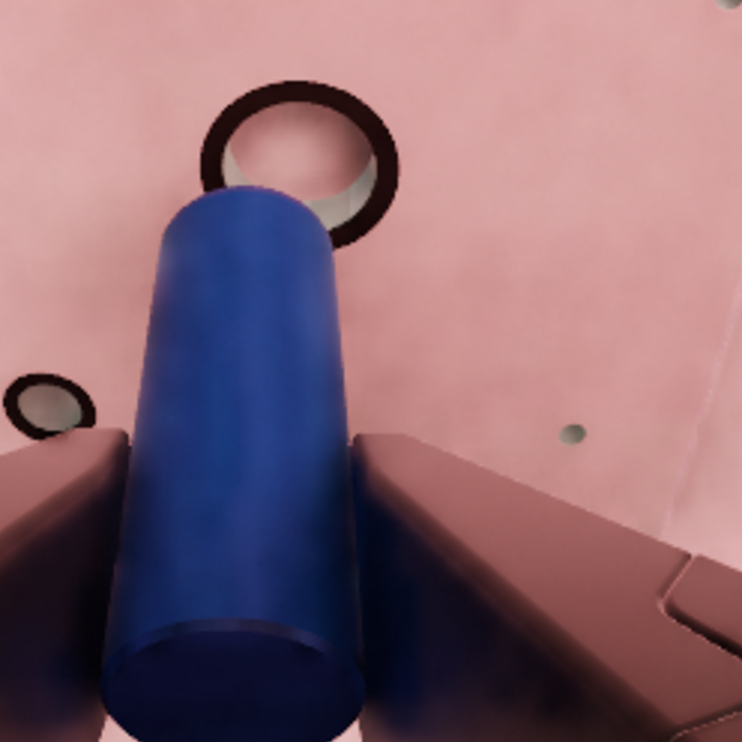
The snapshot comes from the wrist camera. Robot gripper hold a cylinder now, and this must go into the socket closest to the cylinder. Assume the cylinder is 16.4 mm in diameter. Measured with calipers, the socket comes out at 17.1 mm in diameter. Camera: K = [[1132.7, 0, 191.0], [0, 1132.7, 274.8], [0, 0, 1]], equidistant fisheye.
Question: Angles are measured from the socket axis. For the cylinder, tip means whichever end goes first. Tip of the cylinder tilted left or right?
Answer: Left
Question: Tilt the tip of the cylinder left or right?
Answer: Right
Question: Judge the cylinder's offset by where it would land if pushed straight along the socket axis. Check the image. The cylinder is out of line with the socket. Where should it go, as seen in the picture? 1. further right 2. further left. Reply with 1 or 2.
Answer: 1
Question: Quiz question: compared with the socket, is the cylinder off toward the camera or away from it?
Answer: Toward it
